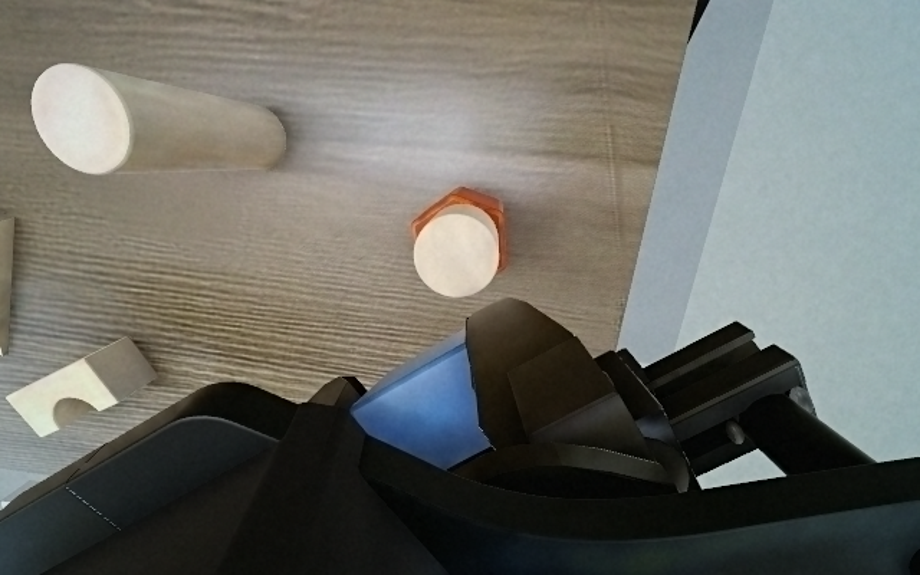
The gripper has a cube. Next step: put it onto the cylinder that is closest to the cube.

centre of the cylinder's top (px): [455, 257]
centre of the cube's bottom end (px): [457, 391]
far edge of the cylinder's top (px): [446, 297]
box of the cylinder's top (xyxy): [413, 213, 498, 297]
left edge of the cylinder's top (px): [413, 247]
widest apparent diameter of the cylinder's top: 86 px
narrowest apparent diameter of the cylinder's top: 83 px
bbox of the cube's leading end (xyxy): [385, 319, 532, 461]
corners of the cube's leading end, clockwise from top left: [385, 373], [478, 319], [532, 410], [437, 461]
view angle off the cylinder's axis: 15 degrees
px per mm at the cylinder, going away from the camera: 2.9
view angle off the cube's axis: 19 degrees
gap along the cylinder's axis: 3.69 cm
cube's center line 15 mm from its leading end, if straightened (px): [452, 426]
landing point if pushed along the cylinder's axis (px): [466, 334]
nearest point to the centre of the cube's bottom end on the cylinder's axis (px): [441, 293]
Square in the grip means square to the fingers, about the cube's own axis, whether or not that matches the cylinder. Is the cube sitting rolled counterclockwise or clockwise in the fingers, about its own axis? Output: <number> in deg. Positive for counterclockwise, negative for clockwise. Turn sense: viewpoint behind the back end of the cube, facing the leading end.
1
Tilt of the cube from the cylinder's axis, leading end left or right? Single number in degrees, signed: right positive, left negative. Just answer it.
5
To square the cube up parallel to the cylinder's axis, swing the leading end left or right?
left
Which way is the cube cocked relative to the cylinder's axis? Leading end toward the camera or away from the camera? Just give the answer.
away
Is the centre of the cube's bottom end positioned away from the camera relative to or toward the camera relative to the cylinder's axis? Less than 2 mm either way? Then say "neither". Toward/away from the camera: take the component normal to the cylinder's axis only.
away
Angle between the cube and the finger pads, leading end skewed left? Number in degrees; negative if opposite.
0
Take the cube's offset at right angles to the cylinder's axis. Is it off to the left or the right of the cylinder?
right
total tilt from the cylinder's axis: 15 degrees
